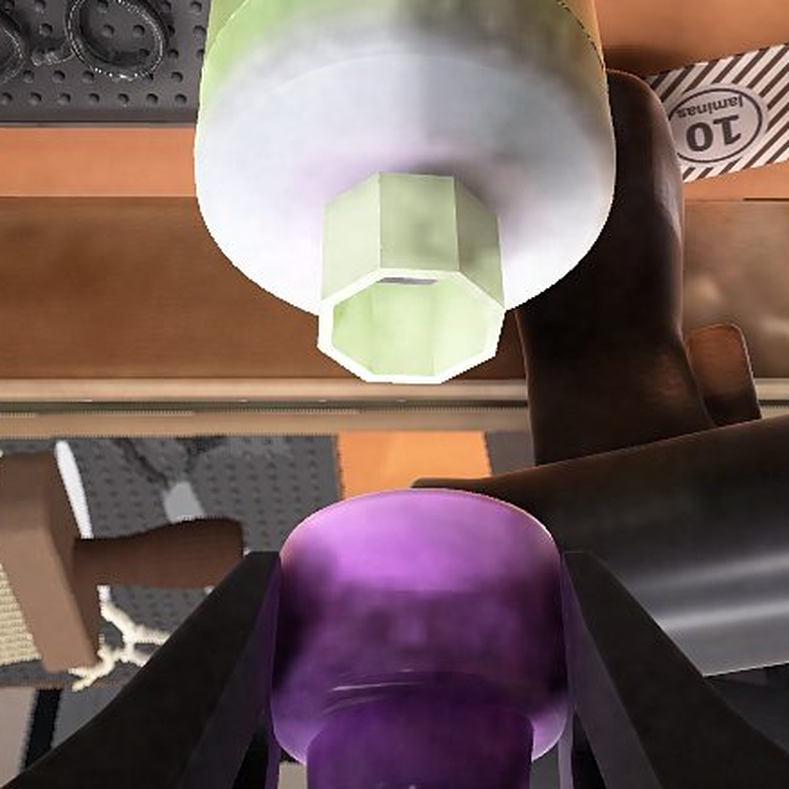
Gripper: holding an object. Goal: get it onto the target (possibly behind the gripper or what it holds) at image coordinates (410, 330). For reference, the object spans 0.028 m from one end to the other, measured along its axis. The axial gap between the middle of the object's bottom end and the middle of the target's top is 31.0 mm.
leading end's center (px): (419, 558)
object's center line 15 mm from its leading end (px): (420, 703)
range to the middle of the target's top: 14.4 cm

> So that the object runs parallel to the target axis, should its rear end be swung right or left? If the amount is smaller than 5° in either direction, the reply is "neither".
neither

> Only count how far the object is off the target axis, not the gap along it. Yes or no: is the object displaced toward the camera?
Yes

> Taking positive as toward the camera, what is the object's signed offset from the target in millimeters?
+3 mm
